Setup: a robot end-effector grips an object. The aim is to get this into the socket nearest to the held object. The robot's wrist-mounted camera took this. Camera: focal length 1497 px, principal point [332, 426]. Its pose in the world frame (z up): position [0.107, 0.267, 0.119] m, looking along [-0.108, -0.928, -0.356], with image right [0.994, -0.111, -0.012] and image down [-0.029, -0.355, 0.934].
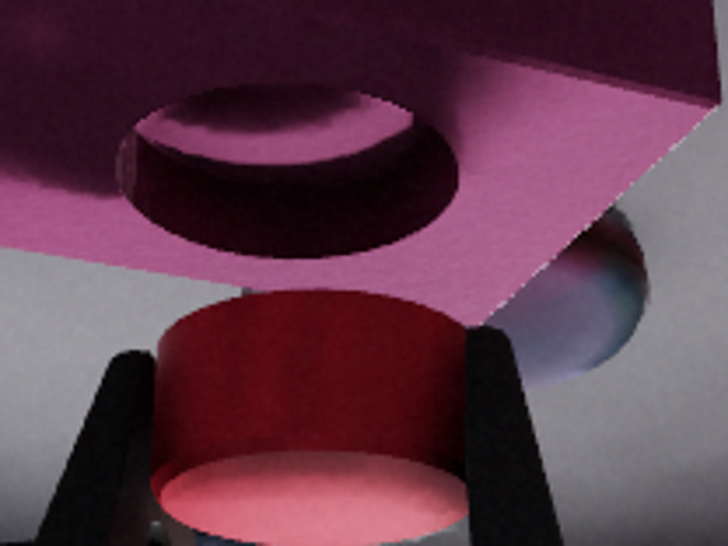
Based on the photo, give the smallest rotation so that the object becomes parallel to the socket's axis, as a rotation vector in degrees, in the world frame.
[0, -1, 0]

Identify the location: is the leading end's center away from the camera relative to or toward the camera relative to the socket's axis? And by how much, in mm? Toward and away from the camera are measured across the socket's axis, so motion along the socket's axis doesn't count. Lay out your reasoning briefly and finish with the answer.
Leading end at [318, 359], socket at [287, 180]
Gap along the axis ≈ 15.9 mm
Pushed straight in, it lands at [320, 208]
Its miss has a component of 27.4 px away from the camera
Scale that way ≈ 5.27 px/mm
Offset = 27.4 / 5.27 = 5.2 mm
=> away, 5.2 mm

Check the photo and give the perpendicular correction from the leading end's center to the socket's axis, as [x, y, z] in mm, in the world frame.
[-2.4, 5.6, 0.0]

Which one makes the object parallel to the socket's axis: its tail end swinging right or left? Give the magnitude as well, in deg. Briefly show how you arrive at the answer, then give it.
Leading end at [318, 359]
10 mm back along its center line: [317, 461]
If it were straight, that would be at [316, 461]
The difference has a component of 1.0 px right
At about 11.05 px/mm, that's 1.0 / 11.05 = 0.1 mm
Its tail end leans asin(0.1 / 10) = 1° that way, so its leading end points left
=> left, 1 degree
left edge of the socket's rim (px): [115, 176]
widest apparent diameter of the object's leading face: 323 px
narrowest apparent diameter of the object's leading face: 128 px
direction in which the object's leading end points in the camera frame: [0.00, -0.93, 0.36]
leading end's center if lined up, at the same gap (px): [283, 335]
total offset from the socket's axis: 6.1 mm
